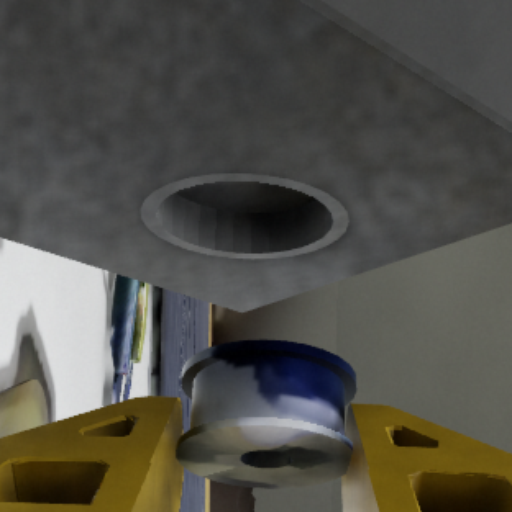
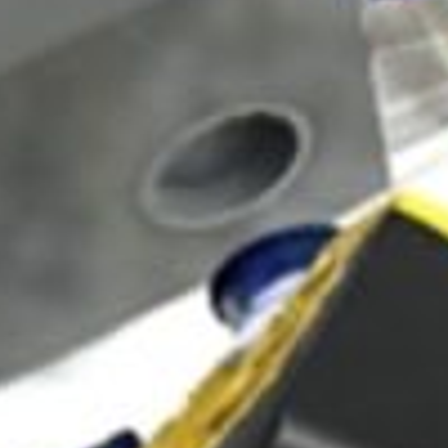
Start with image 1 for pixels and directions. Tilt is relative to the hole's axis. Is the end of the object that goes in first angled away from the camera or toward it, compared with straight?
away

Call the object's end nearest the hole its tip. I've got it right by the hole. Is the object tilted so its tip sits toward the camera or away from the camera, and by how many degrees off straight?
Tip away from the camera, 10°

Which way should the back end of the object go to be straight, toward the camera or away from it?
Away from the camera, by 10°.

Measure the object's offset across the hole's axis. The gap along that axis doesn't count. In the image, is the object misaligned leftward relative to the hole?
No

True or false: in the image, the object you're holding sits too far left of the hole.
False

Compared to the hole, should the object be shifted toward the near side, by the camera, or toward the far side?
Toward the far side, 5 mm.
